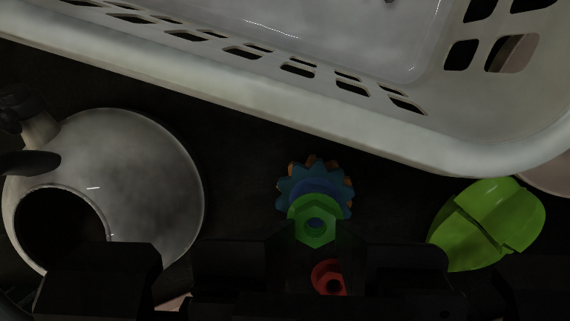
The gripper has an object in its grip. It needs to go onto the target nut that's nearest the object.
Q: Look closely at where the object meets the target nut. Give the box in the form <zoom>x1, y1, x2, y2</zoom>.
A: <zoom>260, 160, 360, 260</zoom>
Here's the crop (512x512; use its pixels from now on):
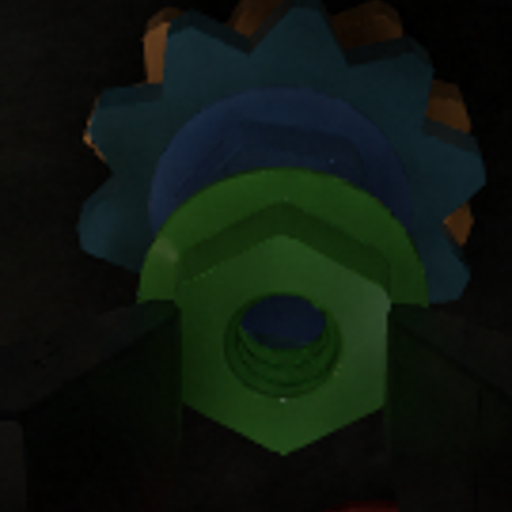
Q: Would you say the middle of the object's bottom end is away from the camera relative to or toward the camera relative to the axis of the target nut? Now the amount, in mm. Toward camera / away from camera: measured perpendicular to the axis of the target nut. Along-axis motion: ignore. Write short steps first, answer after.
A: Leading end at (282, 298), target nut at (280, 246)
Gap along the axis ≈ 8.6 mm
Pushed straight on, it lands at (282, 269)
Its miss has a component of 22.1 px away from the camera
Scale that way ≈ 7.55 px/mm
Offset = 22.1 / 7.55 = 2.9 mm
Final answer: away, 2.9 mm
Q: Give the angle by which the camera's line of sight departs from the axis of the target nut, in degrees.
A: 23 degrees
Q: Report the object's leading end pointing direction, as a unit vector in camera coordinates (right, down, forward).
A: [0.09, -0.27, 0.96]
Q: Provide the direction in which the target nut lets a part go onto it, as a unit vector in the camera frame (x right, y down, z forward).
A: [0.08, -0.25, 0.96]
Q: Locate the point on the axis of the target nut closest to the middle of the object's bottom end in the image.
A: (280, 275)
